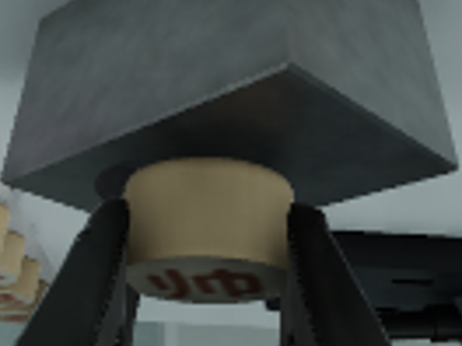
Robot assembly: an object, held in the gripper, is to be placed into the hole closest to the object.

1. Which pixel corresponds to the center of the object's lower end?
(209, 186)
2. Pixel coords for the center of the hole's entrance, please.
(180, 190)
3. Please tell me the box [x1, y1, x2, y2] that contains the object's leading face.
[125, 153, 292, 214]
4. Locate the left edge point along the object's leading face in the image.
(125, 183)
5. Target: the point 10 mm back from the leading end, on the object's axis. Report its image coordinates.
(207, 263)
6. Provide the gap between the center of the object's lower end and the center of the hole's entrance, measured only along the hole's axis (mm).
4.0 mm
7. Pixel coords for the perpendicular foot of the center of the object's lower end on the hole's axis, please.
(179, 216)
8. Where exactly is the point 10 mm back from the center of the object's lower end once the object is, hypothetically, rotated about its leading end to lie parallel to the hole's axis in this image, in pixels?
(207, 263)
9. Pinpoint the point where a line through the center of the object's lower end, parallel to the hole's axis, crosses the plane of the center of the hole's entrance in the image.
(209, 159)
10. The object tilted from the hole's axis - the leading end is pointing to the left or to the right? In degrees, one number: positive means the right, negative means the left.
0
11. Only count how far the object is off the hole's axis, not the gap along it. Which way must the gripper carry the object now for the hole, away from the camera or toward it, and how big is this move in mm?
Away from the camera, 13.7 mm.
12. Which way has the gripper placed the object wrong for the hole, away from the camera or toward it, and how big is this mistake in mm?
Toward the camera, 13.7 mm.
